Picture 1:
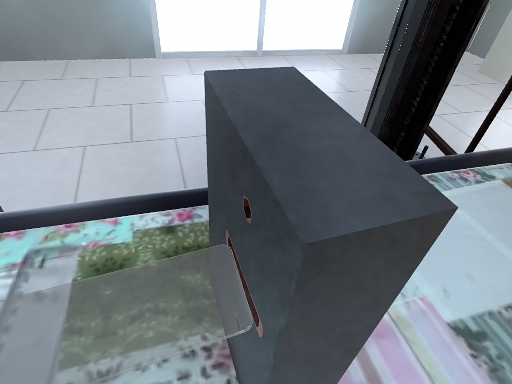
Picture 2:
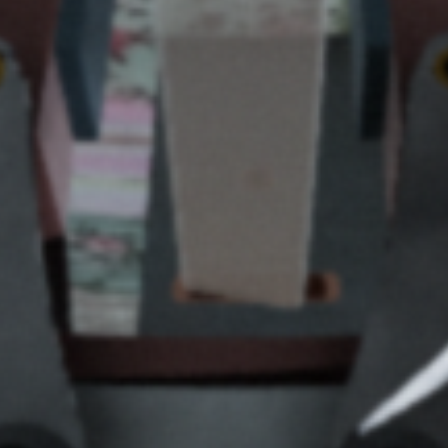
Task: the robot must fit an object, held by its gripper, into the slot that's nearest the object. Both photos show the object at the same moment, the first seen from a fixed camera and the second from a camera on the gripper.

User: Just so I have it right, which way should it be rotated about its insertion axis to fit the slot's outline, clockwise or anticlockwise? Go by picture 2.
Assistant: Anticlockwise
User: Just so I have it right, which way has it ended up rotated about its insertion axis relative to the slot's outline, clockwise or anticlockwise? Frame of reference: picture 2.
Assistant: Clockwise
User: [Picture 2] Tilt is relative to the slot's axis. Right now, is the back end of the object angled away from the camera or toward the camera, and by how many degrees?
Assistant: Away from the camera, 4.7 degrees
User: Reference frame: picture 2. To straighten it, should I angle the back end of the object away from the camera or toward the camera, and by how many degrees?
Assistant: Toward the camera, 4.7 degrees
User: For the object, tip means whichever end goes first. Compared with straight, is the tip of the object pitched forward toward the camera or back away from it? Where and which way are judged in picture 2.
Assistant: The tip is pitched forward toward the camera.
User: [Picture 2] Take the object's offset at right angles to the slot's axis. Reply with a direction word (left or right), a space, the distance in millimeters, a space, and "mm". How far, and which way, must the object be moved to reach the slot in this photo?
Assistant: right 3.6 mm
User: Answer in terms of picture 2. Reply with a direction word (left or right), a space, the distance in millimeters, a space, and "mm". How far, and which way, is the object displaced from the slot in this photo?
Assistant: left 3.6 mm
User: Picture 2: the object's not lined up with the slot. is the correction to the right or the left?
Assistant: to the right
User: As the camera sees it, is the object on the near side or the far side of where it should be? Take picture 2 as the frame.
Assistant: the near side
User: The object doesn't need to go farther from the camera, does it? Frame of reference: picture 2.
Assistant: Yes, it does.
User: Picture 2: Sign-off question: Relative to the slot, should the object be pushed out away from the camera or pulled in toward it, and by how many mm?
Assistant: Out away from the camera, 2.8 mm
